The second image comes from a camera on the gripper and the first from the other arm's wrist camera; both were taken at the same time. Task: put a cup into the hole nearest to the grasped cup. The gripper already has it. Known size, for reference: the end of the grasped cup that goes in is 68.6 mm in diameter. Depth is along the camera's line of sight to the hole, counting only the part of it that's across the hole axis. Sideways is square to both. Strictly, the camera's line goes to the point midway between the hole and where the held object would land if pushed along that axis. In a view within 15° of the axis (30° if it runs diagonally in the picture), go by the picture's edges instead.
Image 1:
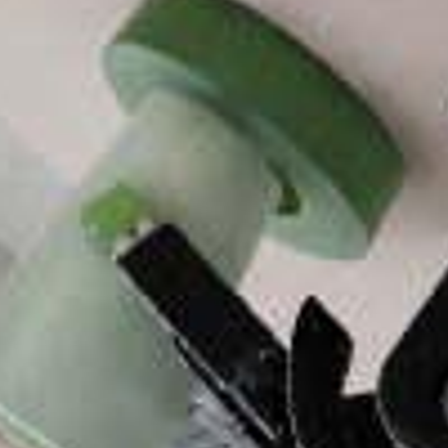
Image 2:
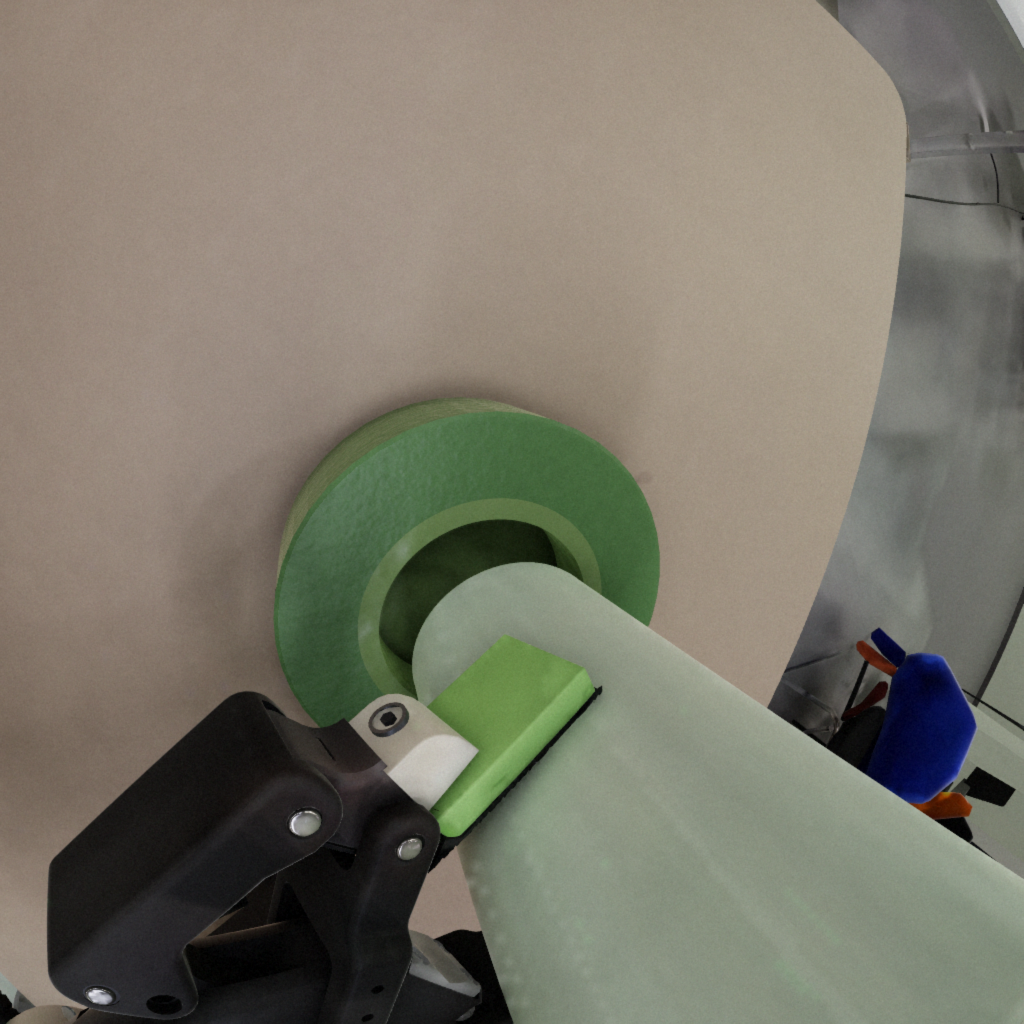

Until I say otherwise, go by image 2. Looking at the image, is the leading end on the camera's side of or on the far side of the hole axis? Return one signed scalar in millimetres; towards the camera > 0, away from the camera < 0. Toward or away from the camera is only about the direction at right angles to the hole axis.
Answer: -13.1
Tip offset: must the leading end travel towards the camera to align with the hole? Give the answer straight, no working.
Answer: yes
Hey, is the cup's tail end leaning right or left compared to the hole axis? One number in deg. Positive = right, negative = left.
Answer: 0
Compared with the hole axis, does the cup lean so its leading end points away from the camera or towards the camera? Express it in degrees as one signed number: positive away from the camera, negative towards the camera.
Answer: 1
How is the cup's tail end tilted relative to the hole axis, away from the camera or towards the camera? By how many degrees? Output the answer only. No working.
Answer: towards, 1°
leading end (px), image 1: (216, 144)
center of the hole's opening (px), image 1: (230, 160)
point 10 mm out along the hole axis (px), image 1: (219, 177)
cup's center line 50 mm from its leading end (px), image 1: (160, 235)
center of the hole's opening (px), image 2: (488, 623)
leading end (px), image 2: (508, 651)
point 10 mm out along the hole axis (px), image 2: (498, 638)
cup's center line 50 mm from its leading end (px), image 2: (576, 748)
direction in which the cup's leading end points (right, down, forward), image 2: [-0.35, -0.30, 0.89]
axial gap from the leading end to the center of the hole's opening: 1.7 mm
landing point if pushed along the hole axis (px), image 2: (507, 648)
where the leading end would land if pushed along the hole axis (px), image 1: (218, 141)
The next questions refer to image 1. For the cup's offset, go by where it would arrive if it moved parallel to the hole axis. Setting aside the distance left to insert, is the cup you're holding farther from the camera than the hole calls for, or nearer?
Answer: Nearer
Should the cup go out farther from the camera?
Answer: Yes
